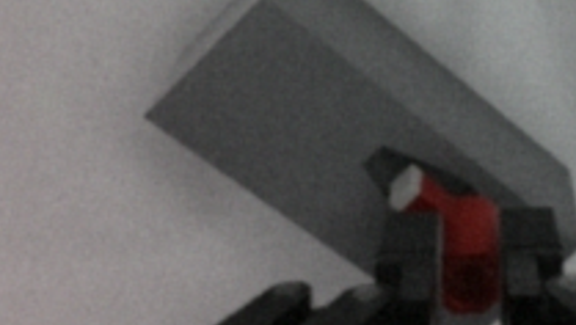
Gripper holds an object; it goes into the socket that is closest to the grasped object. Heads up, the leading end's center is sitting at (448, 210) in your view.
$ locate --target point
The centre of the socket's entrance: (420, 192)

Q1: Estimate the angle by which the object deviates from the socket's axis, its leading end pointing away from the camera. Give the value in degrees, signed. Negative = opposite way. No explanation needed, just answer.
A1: 1.9
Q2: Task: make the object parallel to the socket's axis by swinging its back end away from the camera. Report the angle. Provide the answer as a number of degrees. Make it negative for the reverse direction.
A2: 1.9
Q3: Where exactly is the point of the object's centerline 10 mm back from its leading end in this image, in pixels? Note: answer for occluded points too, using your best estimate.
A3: (447, 249)
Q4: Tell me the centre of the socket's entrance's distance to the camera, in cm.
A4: 16.3 cm
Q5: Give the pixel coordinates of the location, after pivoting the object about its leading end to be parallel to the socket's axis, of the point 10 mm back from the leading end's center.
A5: (448, 250)
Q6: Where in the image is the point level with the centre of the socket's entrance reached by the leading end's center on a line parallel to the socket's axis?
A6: (448, 193)
